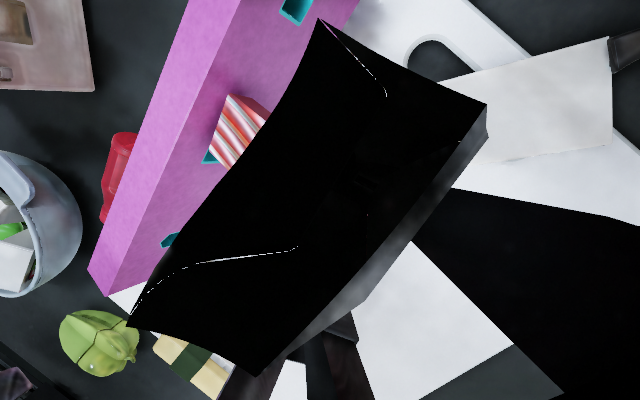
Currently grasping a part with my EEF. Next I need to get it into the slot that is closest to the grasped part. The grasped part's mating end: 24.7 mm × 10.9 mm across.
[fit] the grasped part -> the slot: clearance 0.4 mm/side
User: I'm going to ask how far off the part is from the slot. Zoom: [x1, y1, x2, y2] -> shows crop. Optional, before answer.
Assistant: [140, 10, 310, 180]
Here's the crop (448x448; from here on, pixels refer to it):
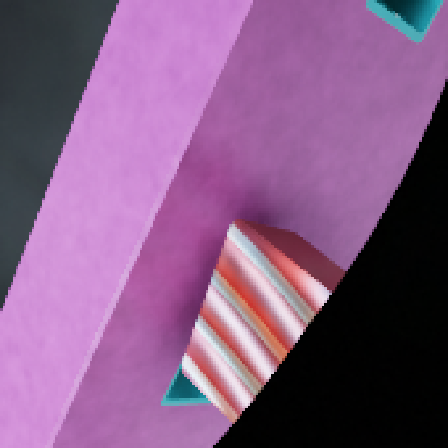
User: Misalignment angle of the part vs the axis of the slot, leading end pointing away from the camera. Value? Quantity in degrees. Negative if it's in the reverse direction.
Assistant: 8.9
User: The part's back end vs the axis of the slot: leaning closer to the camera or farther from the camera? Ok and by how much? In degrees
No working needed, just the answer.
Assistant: Closer, 8.9 degrees
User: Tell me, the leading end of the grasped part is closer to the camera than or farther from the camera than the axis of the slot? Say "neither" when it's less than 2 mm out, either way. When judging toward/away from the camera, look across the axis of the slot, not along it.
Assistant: Closer
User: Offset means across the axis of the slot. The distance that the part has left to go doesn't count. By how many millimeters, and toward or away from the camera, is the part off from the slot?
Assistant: 9 mm toward the camera.
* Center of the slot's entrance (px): [227, 336]
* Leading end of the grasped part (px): [234, 299]
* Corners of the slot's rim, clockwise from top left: [234, 264], [289, 273], [220, 397], [164, 399]
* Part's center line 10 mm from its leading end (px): [274, 335]
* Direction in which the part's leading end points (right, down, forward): [-0.69, -0.60, 0.40]
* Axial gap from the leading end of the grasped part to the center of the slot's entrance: 3 mm
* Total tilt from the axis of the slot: 9.5 degrees
